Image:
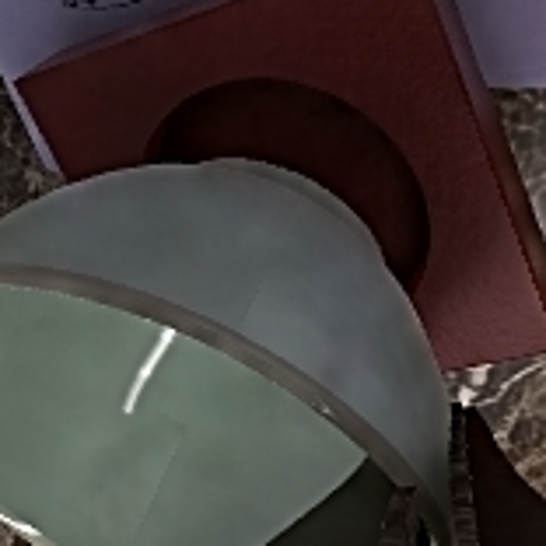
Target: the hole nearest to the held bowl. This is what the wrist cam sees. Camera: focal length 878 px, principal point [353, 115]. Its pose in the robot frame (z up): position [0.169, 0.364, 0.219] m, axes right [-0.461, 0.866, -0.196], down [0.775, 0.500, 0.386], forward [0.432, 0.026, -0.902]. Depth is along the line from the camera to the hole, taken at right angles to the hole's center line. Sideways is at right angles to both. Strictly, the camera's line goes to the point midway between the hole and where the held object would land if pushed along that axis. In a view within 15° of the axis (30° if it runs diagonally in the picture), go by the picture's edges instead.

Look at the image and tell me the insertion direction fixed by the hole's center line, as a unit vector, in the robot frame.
[0.00, 0.00, -1.00]

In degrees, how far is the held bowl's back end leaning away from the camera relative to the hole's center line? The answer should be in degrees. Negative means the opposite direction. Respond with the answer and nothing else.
18

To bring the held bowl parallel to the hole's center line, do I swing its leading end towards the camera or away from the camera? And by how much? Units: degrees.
Away, 18°

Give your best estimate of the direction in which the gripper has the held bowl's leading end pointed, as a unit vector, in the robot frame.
[-0.31, -0.03, -0.95]

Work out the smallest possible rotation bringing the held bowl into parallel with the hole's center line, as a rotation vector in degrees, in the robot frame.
[2, -18, 0]

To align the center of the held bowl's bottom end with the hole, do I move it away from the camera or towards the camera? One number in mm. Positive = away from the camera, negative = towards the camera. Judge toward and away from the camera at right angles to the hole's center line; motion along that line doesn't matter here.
-1

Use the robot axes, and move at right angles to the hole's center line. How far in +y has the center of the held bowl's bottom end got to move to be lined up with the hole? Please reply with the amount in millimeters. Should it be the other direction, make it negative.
-2
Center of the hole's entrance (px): [279, 222]
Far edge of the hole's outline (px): [222, 328]
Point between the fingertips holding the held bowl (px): [435, 439]
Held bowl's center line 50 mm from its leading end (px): [179, 434]
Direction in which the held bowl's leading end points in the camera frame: [0.30, -0.62, 0.72]
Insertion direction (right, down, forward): [0.20, -0.39, 0.90]
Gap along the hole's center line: 9 mm
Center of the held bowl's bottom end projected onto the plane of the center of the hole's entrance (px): [283, 228]
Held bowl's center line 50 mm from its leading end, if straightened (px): [198, 389]
